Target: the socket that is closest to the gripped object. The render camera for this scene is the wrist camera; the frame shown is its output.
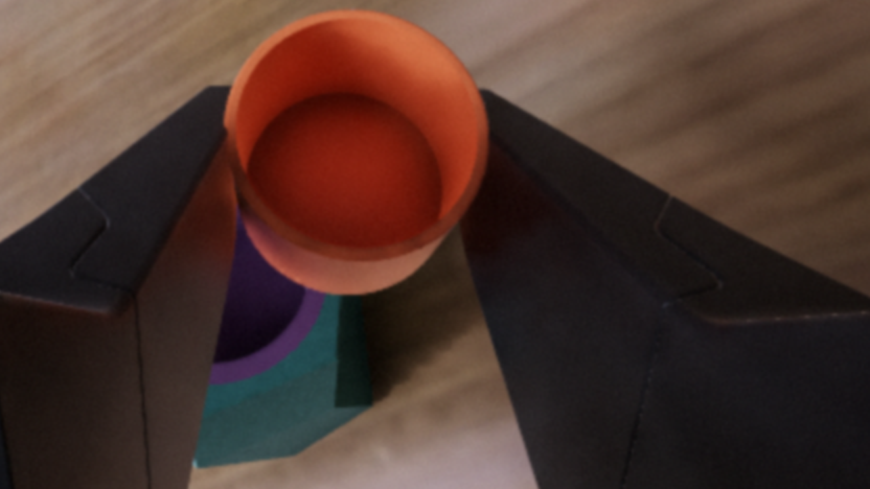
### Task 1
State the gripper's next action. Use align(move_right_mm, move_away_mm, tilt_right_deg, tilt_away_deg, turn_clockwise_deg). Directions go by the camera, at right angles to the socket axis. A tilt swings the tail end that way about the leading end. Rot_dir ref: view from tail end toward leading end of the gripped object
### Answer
align(-19.9, 6.6, 0, 17, 0)
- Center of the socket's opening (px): (213, 269)
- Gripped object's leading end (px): (342, 187)
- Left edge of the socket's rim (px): (119, 273)
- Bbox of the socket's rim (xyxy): [119, 187, 308, 363]
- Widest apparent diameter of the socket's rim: 191 px
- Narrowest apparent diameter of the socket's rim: 173 px
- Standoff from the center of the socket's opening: 34.1 mm
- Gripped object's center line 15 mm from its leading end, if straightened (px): (346, 120)
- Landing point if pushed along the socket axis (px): (335, 300)
